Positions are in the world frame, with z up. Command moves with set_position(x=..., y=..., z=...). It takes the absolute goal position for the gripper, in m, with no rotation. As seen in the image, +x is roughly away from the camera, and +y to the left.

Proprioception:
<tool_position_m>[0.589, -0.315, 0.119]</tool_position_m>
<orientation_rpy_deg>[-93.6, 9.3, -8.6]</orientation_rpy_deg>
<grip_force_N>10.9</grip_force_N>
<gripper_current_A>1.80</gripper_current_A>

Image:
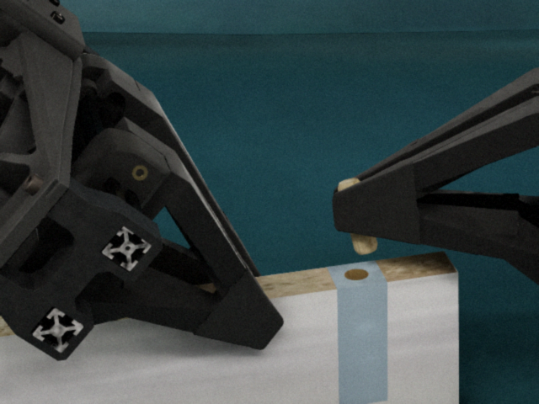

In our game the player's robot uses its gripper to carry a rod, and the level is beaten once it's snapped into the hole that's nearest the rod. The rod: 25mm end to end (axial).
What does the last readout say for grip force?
10.9 N
